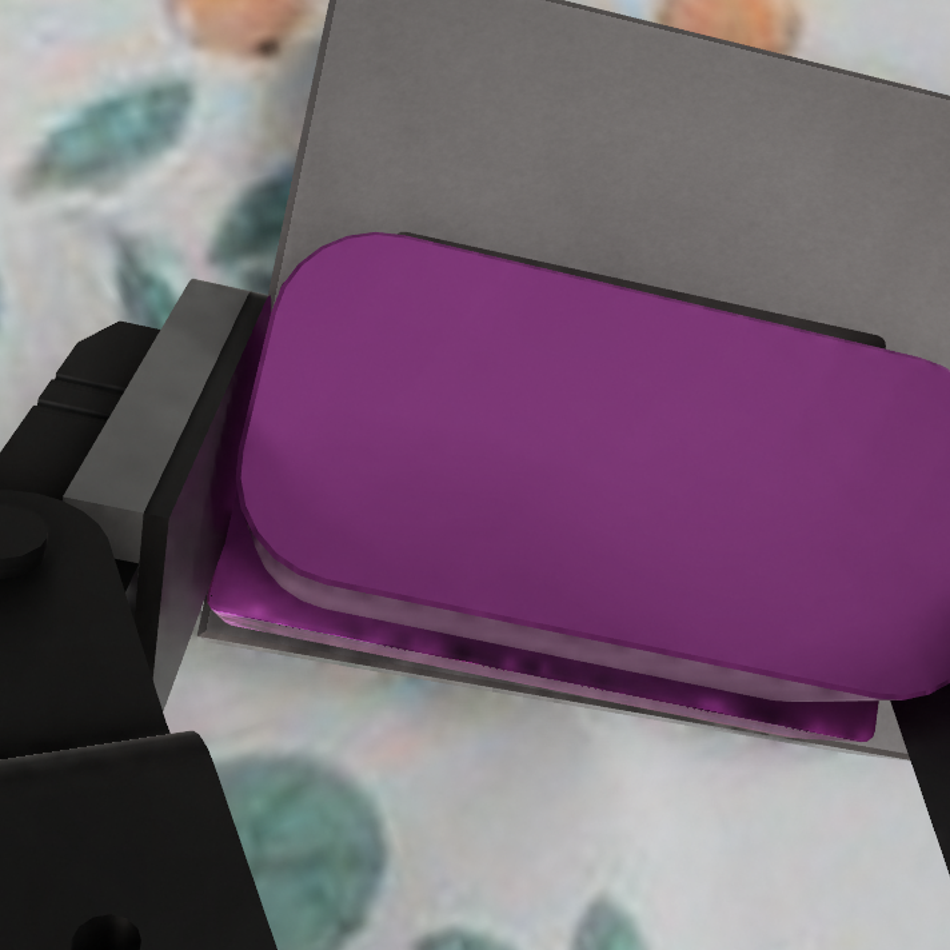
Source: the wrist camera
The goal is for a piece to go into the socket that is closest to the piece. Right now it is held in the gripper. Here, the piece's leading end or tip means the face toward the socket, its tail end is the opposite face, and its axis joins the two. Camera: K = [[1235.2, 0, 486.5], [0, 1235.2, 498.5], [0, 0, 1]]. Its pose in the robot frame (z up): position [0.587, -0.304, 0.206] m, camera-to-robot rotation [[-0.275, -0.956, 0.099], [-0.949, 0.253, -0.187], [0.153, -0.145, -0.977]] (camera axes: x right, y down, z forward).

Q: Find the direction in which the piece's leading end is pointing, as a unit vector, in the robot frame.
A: [-0.02, -0.01, -1.00]
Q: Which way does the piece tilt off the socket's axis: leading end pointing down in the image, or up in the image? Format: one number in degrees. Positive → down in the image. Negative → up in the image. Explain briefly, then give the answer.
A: Leading end at (542, 537)
30 mm back along its center line: (605, 489)
If it were straight, that would be at (611, 497)
The difference has a component of 7.1 px up in the image
At about 11.52 px/mm, that's 7.1 / 11.52 = 0.6 mm
Its tail end leans asin(0.6 / 30) = 1° that way, so its leading end points down in the image
=> 1
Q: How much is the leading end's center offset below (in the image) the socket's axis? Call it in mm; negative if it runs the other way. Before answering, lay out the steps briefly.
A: Leading end at (542, 537), socket at (628, 413)
Gap along the axis ≈ 16.8 mm
Pushed straight in, it lands at (515, 553)
Its miss has a component of 142.9 px down in the image
Scale that way ≈ 7.91 px/mm
Offset = 142.9 / 7.91 = 18.1 mm
=> 18.1
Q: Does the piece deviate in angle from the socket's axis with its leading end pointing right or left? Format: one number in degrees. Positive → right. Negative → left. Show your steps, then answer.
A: Leading end at (542, 537)
30 mm back along its center line: (605, 489)
If it were straight, that would be at (611, 497)
The difference has a component of 5.8 px left
At about 11.34 px/mm, that's 5.8 / 11.34 = 0.5 mm
Its tail end leans asin(0.5 / 30) = 1° that way, so its leading end points right
=> 1
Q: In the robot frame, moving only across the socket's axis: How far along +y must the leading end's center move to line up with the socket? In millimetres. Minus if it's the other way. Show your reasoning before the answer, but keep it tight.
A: Move right ≈ 14.5 mm, along [-0.28, -0.96, 0.00]
Move down in the image ≈ -18.1 mm, along [-0.96, 0.28, 0.00]
y: 14.5 × -0.96 + -18.1 × 0.28 = -19.0 mm
=> -19.0
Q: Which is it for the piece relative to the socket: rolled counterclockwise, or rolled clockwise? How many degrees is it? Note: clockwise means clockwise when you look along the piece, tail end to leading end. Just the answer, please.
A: Clockwise, 2°
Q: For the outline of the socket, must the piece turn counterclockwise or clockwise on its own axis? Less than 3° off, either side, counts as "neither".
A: neither
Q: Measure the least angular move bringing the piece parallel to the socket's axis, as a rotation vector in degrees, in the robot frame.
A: [1, -1, 0]
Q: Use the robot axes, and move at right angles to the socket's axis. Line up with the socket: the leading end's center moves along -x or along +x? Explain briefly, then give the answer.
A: Move right ≈ 14.5 mm, along [-0.28, -0.96, 0.00]
Move down in the image ≈ -18.1 mm, along [-0.96, 0.28, 0.00]
x: 14.5 × -0.28 + -18.1 × -0.96 = 13.3 mm
=> +x
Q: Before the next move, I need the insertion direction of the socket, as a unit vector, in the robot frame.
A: [0.00, 0.00, -1.00]
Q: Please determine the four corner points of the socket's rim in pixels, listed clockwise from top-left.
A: (395, 229), (886, 337), (856, 593), (344, 495)
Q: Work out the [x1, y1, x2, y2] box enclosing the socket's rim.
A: [344, 229, 886, 593]
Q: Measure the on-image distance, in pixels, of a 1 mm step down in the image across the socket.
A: 7.7
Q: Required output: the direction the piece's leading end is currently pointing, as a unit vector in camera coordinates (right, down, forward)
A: [-0.14, 0.17, 0.98]
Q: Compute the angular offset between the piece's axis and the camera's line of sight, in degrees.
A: 13°
